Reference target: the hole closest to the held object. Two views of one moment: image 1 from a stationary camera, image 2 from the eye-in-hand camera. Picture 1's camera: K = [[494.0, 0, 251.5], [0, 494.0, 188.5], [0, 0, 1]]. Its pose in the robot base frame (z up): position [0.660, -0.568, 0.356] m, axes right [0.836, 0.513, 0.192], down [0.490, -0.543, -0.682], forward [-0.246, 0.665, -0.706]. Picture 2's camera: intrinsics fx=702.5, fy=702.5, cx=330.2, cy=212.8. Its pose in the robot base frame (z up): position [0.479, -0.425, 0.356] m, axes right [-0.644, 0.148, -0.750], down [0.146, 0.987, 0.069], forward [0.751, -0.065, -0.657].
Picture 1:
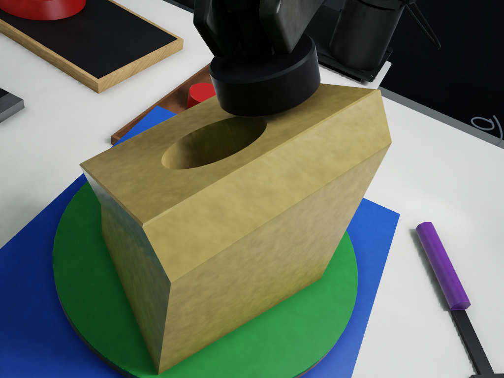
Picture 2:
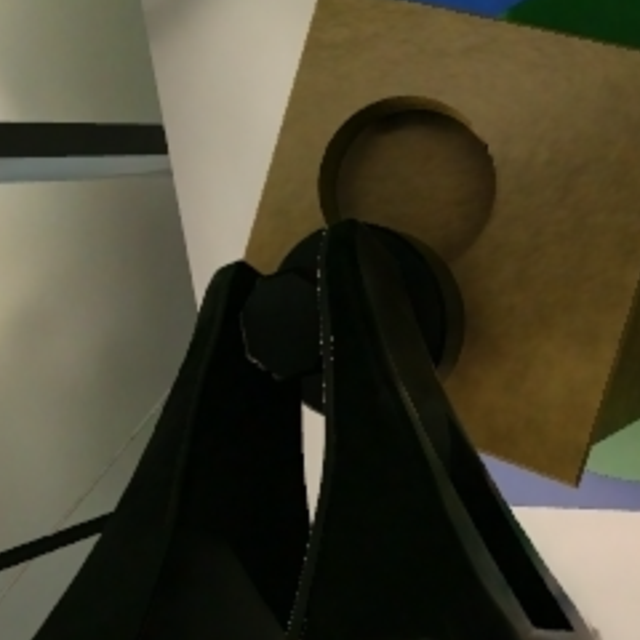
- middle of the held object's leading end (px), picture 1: (269, 89)
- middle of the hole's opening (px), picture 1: (213, 140)
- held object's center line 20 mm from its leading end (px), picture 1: (258, 43)
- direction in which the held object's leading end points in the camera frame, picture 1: [0.23, 0.75, 0.62]
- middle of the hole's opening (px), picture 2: (404, 184)
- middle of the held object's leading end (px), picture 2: (376, 319)
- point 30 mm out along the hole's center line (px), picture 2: (382, 174)
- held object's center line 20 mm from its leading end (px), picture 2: (340, 321)
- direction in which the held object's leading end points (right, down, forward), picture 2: [0.43, 0.11, 0.90]
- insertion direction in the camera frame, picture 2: [0.25, 0.03, 0.97]
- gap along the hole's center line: 6 mm
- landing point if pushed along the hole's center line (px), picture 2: (381, 316)
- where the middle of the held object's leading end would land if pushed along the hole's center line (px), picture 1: (273, 104)
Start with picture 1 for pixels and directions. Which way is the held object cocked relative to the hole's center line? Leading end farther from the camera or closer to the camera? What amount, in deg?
12.0° farther
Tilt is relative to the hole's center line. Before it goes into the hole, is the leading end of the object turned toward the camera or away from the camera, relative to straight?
away
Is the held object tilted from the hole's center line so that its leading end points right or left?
left
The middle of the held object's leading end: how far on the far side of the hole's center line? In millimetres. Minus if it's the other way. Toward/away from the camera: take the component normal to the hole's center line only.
16
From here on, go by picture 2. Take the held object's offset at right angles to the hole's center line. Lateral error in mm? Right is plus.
-6 mm
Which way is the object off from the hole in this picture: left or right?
left
